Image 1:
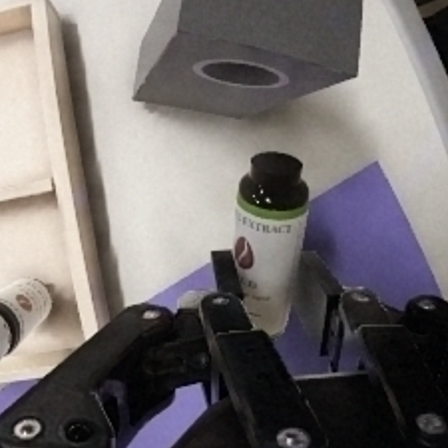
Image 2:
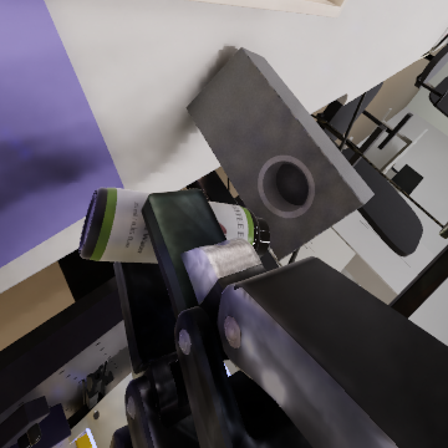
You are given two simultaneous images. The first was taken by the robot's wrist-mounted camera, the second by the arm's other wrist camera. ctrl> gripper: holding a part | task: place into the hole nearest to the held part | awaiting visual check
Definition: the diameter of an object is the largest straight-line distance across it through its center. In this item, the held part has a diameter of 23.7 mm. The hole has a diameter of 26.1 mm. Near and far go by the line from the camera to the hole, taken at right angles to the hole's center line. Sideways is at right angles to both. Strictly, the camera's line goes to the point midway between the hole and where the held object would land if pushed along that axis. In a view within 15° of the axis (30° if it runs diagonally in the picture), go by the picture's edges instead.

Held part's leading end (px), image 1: (276, 162)
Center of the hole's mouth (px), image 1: (240, 74)
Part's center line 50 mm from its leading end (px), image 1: (261, 287)
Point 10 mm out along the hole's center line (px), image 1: (237, 103)
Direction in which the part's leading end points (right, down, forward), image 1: [0.00, -0.78, -0.62]
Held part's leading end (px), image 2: (259, 237)
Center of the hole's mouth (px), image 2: (284, 186)
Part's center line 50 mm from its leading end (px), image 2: (146, 226)
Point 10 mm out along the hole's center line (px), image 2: (276, 189)
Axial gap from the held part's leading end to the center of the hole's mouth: 28.9 mm
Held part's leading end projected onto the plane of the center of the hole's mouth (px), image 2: (285, 221)
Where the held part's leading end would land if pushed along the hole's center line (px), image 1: (288, 72)
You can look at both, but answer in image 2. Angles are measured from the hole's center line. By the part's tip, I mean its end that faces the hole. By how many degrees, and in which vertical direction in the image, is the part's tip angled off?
24.9° down
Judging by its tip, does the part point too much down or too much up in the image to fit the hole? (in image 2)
down
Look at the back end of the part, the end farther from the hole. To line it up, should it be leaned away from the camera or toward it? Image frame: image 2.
Toward it
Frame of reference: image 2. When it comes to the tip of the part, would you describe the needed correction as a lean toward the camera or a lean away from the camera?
Away
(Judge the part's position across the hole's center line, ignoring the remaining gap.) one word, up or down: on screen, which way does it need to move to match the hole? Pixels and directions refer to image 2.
up
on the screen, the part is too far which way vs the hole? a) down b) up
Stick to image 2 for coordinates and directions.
a
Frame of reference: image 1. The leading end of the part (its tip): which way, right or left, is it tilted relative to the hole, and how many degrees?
Left, 2.9°
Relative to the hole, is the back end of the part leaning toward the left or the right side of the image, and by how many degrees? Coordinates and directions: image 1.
Toward the right side, 2.9 degrees
